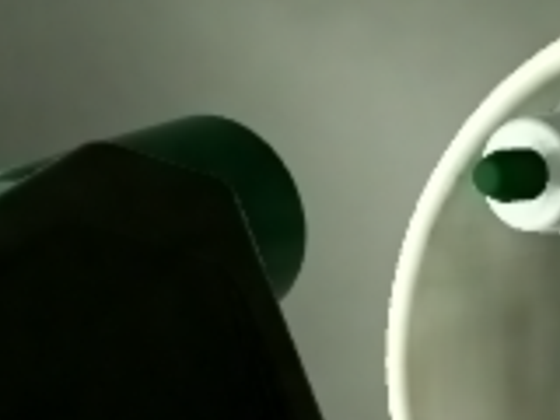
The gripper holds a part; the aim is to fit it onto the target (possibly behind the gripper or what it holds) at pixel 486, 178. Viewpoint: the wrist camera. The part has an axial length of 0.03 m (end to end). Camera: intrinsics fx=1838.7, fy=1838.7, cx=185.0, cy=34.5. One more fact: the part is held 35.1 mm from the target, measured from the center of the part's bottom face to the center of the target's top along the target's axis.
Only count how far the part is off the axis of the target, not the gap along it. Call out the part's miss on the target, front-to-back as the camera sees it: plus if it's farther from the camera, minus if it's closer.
+4.2 mm
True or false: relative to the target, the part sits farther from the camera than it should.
True
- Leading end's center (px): [220, 215]
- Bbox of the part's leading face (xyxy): [136, 112, 310, 317]
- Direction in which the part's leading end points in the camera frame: [0.58, -0.19, 0.79]
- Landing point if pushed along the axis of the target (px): [443, 163]
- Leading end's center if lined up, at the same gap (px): [267, 234]
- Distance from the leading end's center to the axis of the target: 4.8 mm
